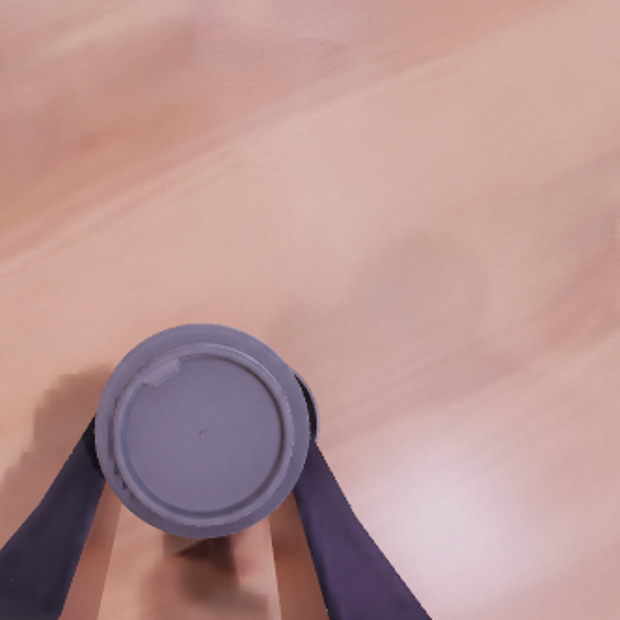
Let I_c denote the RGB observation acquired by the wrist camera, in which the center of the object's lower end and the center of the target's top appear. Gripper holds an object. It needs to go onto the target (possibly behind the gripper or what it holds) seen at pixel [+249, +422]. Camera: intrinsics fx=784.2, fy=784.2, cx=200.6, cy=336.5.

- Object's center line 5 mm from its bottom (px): [203, 433]
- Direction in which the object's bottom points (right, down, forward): [-0.03, -0.03, 1.00]
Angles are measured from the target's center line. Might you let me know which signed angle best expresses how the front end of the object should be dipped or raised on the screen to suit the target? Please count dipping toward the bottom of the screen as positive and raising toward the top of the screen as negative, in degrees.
+13°
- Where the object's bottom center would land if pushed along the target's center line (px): [201, 442]
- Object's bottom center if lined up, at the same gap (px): [262, 404]
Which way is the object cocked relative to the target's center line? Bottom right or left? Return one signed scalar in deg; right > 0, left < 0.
-1
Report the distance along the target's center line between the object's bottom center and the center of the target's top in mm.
Hard to tell from nearly end-on: roughly 21 to 40 mm. A side view would help.
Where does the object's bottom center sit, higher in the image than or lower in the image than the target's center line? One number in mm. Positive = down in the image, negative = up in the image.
+4
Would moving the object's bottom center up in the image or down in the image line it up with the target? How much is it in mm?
Up, 4 mm
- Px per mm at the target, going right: 4.6
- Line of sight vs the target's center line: 6 degrees
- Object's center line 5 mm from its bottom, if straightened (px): [202, 426]
